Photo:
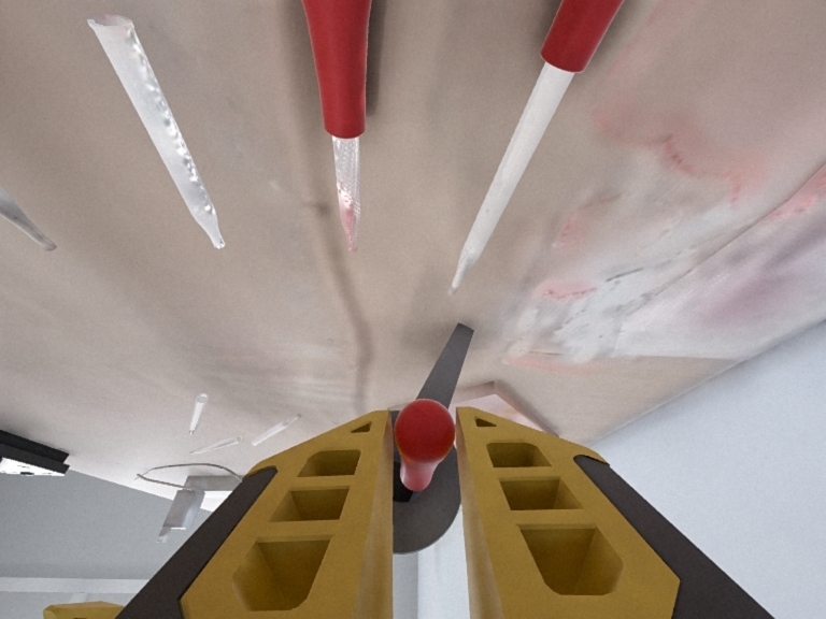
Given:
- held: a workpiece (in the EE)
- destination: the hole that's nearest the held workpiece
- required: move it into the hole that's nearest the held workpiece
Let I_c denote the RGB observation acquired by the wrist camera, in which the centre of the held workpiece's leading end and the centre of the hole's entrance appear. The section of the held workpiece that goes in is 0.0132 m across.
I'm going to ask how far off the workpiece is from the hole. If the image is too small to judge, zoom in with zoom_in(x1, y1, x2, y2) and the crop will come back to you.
zoom_in(350, 390, 480, 520)
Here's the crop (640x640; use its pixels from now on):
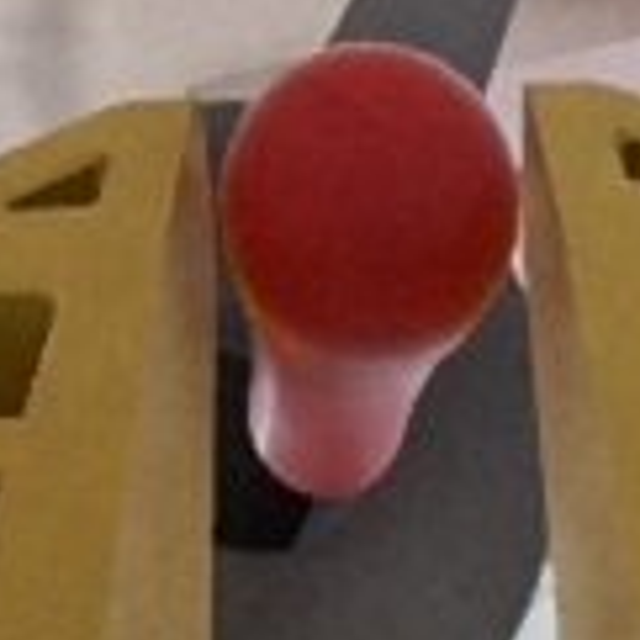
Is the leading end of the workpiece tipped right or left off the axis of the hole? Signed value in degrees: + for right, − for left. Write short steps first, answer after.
Leading end at [326, 413]
30 mm back along its center line: [364, 223]
If it were straight, that would be at [437, 299]
The difference has a component of 68.1 px left
At about 18.48 px/mm, that's 68.1 / 18.48 = 3.7 mm
Its back end leans asin(3.7 / 30) = 7° that way, so its leading end points right
Final answer: 7
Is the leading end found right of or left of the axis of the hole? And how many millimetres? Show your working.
Leading end at [326, 413], hole at [259, 407]
Gap along the axis ≈ 5.0 mm
Pushed straight in, it lands at [312, 428]
Its miss has a component of 53.1 px right
Scale that way ≈ 14.13 px/mm
Offset = 53.1 / 14.13 = 3.8 mm
Final answer: right, 3.8 mm
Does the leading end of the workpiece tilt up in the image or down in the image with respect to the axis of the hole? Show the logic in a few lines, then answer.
Leading end at [326, 413]
30 mm back along its center line: [364, 223]
If it were straight, that would be at [437, 299]
The difference has a component of 74.5 px up in the image
At about 19.91 px/mm, that's 74.5 / 19.91 = 3.7 mm
Its back end leans asin(3.7 / 30) = 7° that way, so its leading end points down in the image
Final answer: down
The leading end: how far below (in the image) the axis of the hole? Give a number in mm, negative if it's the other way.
1.2
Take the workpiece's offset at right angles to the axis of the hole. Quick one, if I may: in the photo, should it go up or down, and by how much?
Up, 1.2 mm
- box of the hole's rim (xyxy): [134, 275, 381, 553]
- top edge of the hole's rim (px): [261, 275]
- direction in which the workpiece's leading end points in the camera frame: [-0.06, 0.71, 0.70]
